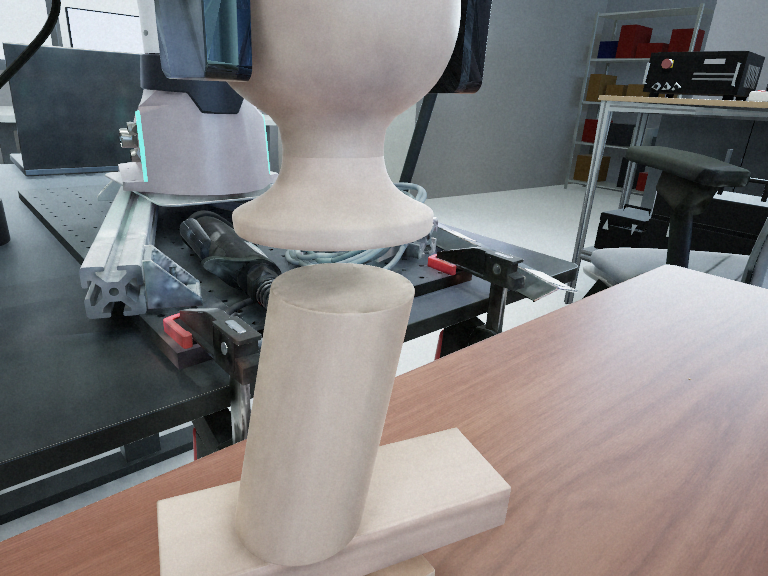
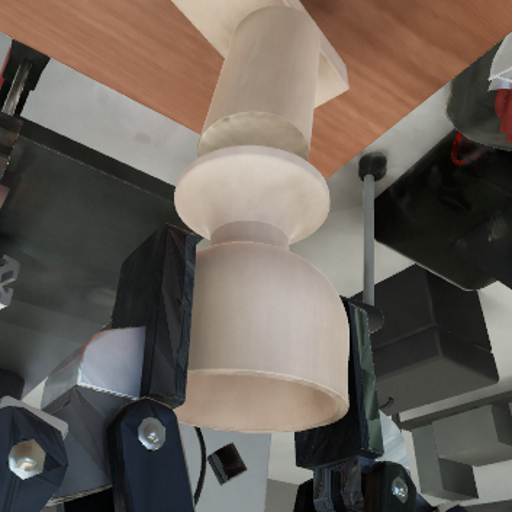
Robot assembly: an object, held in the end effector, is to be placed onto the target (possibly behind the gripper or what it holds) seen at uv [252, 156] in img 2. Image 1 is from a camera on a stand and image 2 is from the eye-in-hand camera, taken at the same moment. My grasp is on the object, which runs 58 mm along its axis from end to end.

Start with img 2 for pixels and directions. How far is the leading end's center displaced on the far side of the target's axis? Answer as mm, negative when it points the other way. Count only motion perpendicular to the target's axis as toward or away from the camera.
2.2

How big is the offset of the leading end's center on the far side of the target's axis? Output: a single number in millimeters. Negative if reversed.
2.2

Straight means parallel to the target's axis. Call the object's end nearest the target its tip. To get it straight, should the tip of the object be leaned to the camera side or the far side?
Lean it 3° to the far side.

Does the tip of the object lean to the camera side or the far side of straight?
It leans to the camera side, by 3°.
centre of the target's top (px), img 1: [343, 284]
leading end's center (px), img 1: [335, 229]
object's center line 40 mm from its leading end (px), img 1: [330, 19]
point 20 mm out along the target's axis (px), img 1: [345, 193]
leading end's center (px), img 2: [252, 195]
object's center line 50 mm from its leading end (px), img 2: [242, 374]
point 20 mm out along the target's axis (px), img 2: [252, 213]
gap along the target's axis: 12.1 mm
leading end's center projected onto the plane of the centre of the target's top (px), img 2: [252, 162]
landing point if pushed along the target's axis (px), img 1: [333, 282]

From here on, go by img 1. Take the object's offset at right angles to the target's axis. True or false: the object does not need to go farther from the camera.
True

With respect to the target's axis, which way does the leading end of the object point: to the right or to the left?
right

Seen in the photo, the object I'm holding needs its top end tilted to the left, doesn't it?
No
